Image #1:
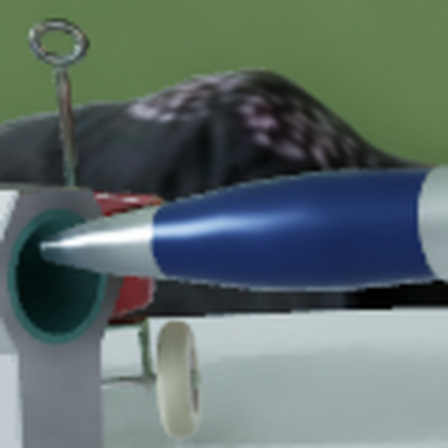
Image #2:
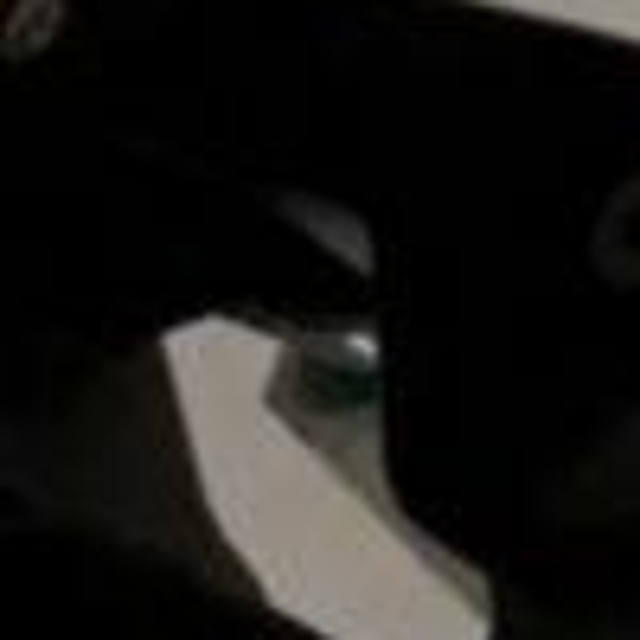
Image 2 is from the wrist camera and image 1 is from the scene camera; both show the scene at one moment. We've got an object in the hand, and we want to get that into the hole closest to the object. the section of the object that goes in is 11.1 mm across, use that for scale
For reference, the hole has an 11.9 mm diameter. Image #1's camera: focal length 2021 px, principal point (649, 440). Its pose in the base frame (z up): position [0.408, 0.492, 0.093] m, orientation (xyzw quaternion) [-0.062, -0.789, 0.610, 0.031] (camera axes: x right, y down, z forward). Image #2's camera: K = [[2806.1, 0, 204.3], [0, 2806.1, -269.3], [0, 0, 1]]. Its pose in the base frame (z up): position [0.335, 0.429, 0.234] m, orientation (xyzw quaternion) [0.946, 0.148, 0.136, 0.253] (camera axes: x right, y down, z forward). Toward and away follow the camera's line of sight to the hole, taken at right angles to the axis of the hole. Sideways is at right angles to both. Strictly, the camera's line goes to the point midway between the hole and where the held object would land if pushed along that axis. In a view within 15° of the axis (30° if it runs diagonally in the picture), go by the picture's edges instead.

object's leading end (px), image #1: (47, 249)
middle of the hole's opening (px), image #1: (58, 277)
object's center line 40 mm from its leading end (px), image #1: (396, 226)
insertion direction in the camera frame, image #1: [-0.88, -0.10, 0.47]
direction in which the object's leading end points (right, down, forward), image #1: [-0.94, 0.02, 0.35]
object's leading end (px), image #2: (380, 360)
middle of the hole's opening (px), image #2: (358, 348)
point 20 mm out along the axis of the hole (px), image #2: (239, 220)
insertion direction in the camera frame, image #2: [0.54, 0.66, 0.53]
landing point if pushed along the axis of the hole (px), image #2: (383, 364)
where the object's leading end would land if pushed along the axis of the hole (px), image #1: (43, 249)
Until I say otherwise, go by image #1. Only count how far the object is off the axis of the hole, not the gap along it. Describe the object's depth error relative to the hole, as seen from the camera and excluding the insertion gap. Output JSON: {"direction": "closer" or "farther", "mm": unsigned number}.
{"direction": "closer", "mm": 2.3}
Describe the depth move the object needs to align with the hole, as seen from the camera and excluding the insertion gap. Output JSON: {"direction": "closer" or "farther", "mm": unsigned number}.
{"direction": "farther", "mm": 2.3}
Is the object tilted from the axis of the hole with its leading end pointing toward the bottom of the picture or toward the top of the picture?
down
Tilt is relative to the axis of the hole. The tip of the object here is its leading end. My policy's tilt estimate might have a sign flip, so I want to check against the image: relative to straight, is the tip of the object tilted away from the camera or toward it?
The tip is tilted toward the camera.
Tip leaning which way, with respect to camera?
Toward the camera.
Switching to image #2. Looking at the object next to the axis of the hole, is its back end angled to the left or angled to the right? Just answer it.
left
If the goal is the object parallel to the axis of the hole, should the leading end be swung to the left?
yes
